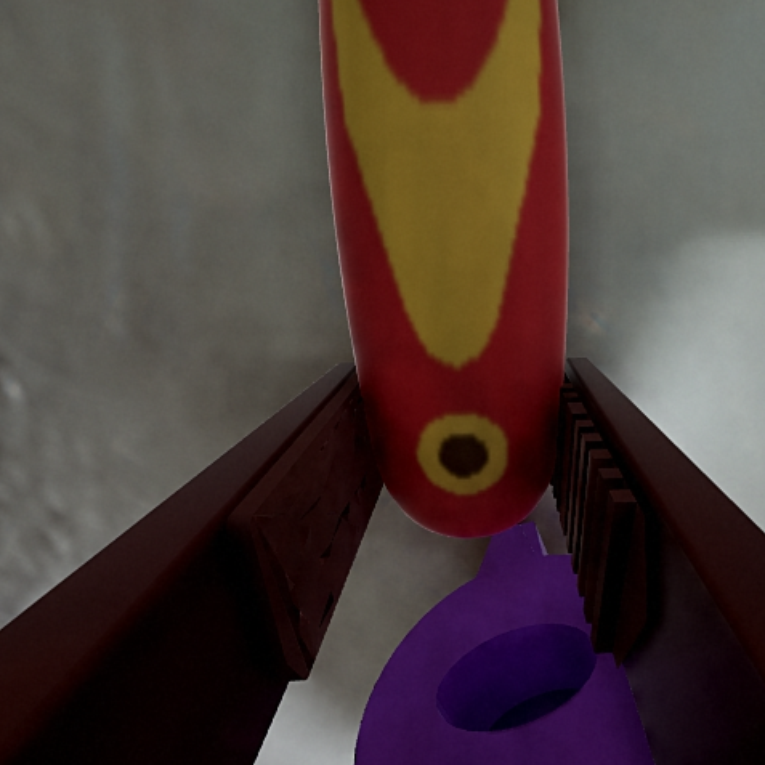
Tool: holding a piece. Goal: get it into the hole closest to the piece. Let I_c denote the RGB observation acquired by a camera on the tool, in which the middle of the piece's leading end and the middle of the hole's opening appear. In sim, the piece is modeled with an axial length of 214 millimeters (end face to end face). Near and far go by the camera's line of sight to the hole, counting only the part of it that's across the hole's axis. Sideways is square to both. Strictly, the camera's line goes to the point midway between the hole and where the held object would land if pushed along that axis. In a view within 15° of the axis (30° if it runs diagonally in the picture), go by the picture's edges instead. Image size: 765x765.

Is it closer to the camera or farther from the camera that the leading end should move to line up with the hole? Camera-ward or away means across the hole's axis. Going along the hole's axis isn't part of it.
Closer

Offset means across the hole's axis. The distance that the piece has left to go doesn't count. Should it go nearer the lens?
Yes

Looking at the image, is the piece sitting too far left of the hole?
No

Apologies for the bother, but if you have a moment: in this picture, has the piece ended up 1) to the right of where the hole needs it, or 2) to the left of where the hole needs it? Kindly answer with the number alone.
1

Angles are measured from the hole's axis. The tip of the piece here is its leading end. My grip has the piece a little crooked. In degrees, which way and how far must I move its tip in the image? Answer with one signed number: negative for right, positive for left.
-18.8°

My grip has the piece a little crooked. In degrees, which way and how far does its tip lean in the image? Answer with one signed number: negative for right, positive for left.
18.8°
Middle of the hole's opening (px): (514, 672)
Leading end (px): (472, 531)
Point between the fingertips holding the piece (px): (467, 420)
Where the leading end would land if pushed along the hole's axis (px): (523, 633)
